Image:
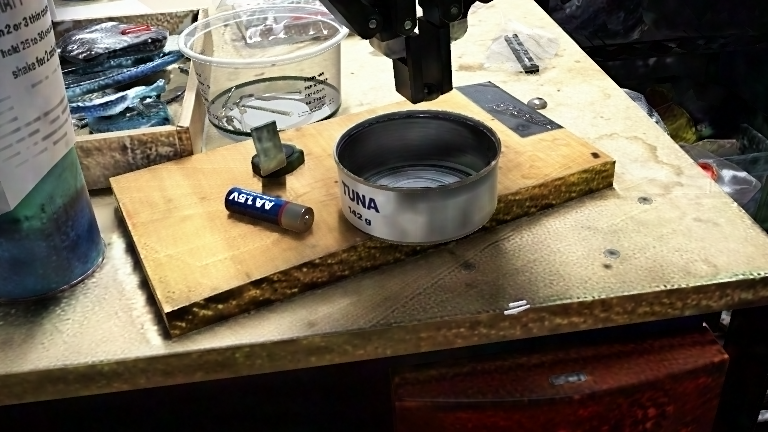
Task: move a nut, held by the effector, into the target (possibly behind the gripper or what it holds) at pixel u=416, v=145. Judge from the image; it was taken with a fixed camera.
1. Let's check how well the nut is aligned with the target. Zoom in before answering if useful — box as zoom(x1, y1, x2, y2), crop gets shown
zoom(300, 0, 650, 350)
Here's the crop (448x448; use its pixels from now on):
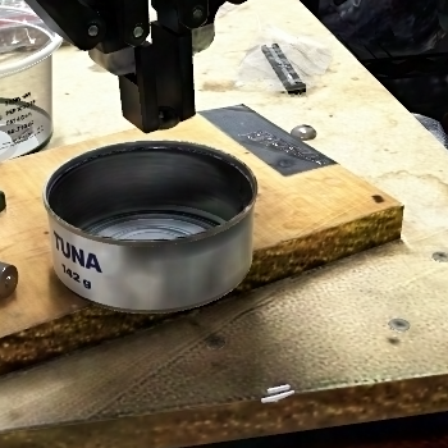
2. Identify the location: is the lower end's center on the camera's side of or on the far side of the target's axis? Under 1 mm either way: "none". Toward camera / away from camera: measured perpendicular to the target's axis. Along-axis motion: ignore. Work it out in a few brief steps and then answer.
Lower end at [161, 121], target at [149, 186]
Gap along the axis ≈ 18.2 mm
Pushed straight in, it lands at [163, 161]
Its miss has a component of 24.1 px away from the camera
Scale that way ≈ 1.1 px/mm
Offset = 24.1 / 1.1 = 21.9 mm
Answer: Far side
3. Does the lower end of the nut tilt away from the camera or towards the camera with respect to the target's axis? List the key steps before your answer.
Lower end at [161, 121]
10 mm back along its center line: [160, 99]
If it were straight, that would be at [160, 98]
The difference has a component of 0.8 px towards the camera
At about 0.96 px/mm, that's 0.8 / 0.96 = 0.8 mm
Its top leans asin(0.8 / 10) = 5° that way, so its lower end points away from the camera
Answer: Away
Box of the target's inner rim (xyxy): [46, 142, 254, 239]
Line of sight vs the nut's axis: 61°
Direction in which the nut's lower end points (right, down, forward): [0.08, 0.79, 0.61]
